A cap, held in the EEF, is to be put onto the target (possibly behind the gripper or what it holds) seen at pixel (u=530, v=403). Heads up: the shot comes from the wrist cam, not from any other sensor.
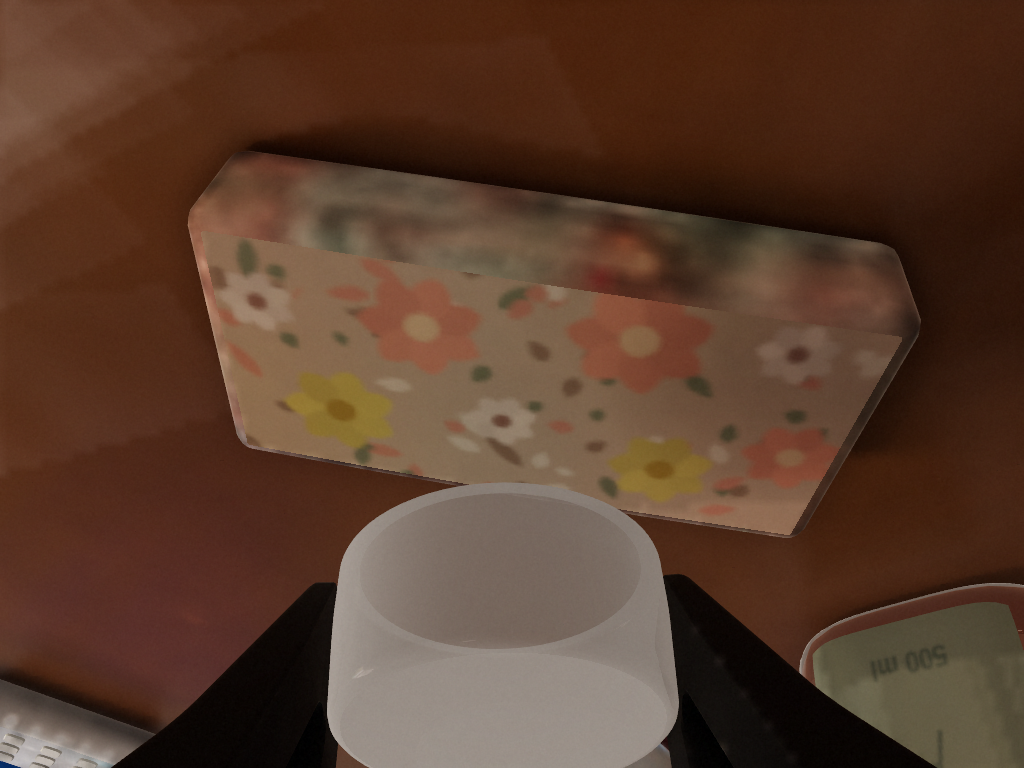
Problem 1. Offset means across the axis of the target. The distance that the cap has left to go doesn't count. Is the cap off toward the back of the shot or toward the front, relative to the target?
Toward the back
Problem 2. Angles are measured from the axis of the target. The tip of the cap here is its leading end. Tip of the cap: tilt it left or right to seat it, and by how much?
Right by 9°
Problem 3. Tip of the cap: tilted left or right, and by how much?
Left by 9°
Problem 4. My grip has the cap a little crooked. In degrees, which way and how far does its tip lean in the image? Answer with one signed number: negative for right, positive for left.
9°
